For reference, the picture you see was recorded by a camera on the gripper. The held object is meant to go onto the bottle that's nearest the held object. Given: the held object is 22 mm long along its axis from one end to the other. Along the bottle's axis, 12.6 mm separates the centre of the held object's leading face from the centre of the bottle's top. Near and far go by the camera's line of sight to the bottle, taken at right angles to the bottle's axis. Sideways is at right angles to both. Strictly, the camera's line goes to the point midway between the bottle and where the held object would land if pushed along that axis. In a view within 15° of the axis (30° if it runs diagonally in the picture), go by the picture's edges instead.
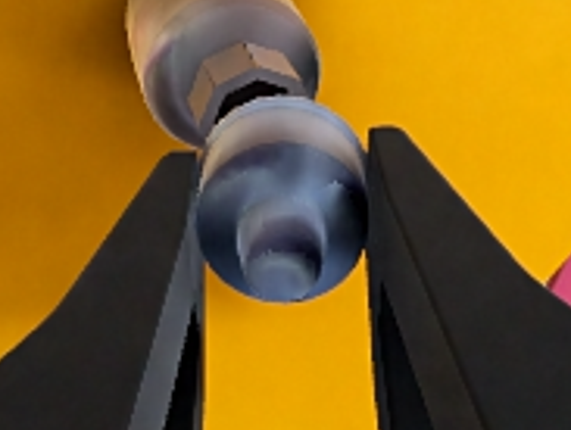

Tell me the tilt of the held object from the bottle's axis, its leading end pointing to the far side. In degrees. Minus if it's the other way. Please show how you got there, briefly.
Leading end at (284, 176)
20 mm back along its center line: (284, 263)
If it were straight, that would be at (335, 277)
The difference has a component of 31.2 px to the near side
At about 10.18 px/mm, that's 31.2 / 10.18 = 3.1 mm
Its back end leans asin(3.1 / 20) = 9° that way, so its leading end points to the far side
Answer: 9
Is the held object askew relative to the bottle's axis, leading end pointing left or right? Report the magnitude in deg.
right, 9°
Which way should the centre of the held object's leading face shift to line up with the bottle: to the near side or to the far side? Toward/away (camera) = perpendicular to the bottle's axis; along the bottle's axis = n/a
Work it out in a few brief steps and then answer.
Leading end at (284, 176), bottle at (258, 122)
Gap along the axis ≈ 12.6 mm
Pushed straight on, it lands at (260, 127)
Its miss has a component of 5.5 px to the far side
Scale that way ≈ 8.43 px/mm
Offset = 5.5 / 8.43 = 0.7 mm
Answer: near side
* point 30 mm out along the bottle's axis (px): (325, 256)
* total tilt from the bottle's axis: 13°
